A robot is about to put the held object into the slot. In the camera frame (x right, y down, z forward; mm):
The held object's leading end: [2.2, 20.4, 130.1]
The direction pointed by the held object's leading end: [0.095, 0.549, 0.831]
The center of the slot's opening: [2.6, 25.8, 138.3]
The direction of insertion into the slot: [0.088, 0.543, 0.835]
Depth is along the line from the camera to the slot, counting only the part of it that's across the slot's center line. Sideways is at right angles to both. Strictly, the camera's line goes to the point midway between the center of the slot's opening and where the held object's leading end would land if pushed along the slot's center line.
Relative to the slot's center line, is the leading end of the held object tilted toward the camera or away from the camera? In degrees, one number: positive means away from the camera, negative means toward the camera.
-0.5
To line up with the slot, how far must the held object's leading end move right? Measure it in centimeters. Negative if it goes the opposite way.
0.0
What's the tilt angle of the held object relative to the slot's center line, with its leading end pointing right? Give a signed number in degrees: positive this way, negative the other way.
+0.3
